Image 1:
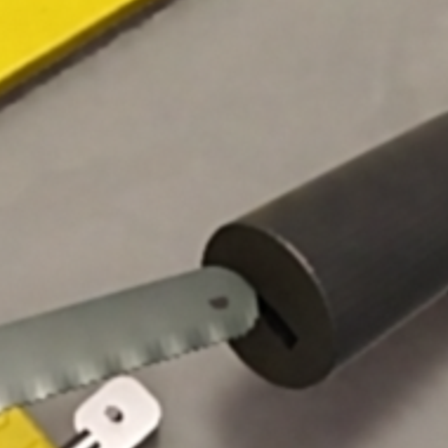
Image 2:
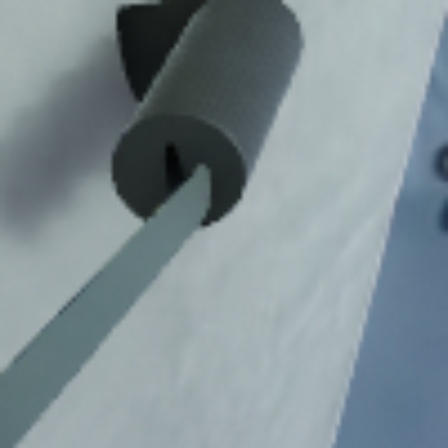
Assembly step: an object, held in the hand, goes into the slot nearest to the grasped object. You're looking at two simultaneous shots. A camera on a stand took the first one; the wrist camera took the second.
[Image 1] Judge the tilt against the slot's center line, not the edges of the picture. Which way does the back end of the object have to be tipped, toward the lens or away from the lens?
Toward the lens
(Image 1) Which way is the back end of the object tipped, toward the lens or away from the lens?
Away from the lens
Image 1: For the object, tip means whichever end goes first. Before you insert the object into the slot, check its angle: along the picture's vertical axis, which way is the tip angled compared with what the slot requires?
Down
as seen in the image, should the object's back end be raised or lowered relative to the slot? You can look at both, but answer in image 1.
it should be lowered.
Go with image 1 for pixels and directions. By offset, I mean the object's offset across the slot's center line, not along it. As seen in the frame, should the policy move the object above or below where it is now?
Below
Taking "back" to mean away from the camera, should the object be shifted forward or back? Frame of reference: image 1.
back
